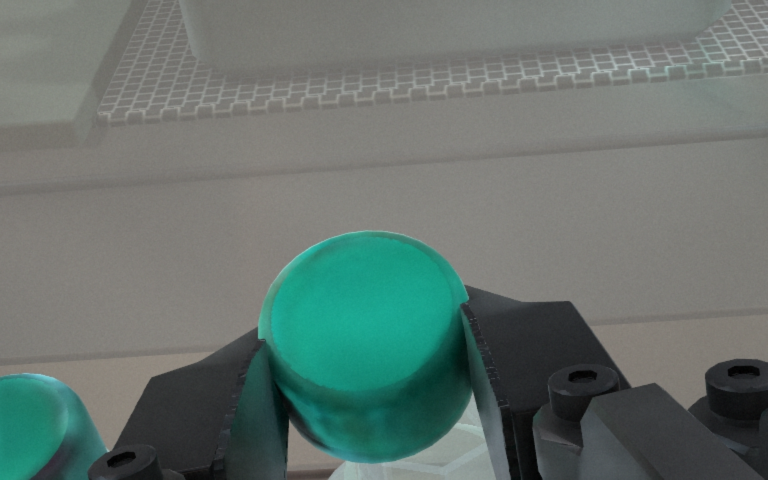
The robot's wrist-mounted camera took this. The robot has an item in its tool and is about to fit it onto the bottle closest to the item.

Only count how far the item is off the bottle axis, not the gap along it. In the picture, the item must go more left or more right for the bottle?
More right
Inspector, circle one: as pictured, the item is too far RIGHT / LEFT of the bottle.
Left
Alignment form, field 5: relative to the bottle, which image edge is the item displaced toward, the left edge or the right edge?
Left edge
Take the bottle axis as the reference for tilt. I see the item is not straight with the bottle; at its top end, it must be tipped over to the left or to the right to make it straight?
It must be tipped to the right.
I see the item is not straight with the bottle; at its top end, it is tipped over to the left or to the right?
It is tipped to the left.
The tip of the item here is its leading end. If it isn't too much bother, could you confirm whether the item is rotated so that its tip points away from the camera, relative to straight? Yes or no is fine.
Yes
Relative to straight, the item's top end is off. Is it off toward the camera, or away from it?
toward
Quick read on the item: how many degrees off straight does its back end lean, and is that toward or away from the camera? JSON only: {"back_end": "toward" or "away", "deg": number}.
{"back_end": "toward", "deg": 12}
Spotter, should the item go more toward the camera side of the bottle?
Yes
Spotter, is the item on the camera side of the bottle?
No
